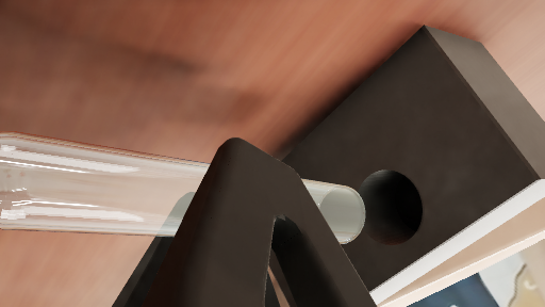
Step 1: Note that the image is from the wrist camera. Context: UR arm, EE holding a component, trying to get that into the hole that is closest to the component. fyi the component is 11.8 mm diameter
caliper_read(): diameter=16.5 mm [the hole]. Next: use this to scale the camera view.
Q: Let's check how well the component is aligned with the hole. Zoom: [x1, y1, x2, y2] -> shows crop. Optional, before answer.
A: [280, 110, 450, 280]
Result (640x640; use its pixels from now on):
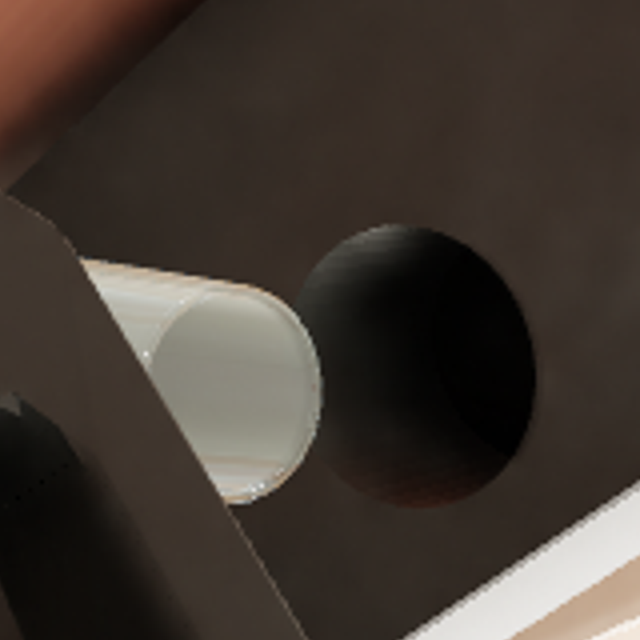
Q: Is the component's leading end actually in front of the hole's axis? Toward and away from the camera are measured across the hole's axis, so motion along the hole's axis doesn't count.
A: No
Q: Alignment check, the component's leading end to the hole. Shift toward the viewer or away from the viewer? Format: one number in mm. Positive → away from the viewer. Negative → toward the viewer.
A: -1.9
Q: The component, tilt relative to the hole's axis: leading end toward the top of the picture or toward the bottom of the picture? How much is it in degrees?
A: 9° down
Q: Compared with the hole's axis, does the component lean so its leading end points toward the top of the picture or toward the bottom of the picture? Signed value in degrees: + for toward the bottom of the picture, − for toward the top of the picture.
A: 9
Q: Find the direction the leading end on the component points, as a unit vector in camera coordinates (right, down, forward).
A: [0.64, 0.14, 0.75]
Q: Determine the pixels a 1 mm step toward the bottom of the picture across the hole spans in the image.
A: 17.3
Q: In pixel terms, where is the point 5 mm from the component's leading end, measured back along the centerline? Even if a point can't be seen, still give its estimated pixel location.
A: (174, 388)
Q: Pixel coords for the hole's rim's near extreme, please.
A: (532, 343)
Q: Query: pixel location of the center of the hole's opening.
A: (404, 366)
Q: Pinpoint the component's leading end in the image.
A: (228, 393)
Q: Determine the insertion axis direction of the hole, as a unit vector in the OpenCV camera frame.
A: [0.65, -0.02, 0.76]
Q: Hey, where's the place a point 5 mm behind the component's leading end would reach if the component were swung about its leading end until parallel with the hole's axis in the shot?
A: (173, 403)
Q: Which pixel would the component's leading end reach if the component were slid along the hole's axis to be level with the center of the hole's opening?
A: (375, 366)
